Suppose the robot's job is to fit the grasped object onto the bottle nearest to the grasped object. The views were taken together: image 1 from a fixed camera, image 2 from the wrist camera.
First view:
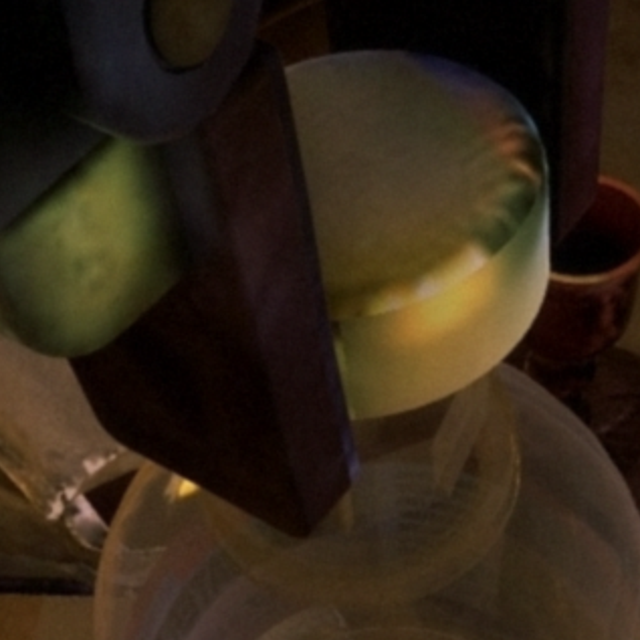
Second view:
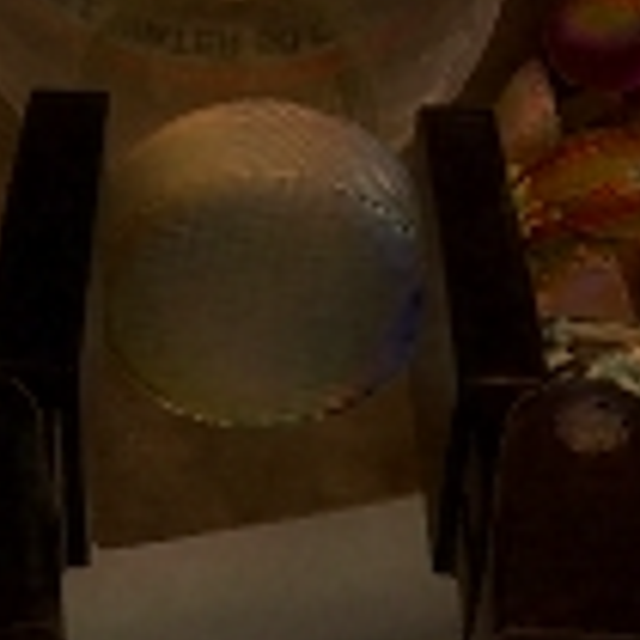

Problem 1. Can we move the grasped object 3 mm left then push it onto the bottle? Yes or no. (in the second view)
No. Swing the grasped object's back end 4° away from the camera, pivoting on its leading end. Then make that move, and slide it straight on.
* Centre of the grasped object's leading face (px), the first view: (359, 278)
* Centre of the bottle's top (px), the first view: (343, 368)
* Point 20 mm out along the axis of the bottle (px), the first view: (322, 180)
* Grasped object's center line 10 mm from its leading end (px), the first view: (343, 175)
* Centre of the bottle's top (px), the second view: (224, 178)
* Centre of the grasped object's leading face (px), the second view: (260, 235)
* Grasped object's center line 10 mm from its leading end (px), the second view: (262, 308)
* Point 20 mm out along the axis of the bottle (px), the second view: (223, 334)
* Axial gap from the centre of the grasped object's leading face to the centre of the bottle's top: 8 mm
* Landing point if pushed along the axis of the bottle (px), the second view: (259, 179)
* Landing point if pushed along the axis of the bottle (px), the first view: (365, 342)
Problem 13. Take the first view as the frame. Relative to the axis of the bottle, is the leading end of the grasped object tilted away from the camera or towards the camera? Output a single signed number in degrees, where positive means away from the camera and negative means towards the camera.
-3
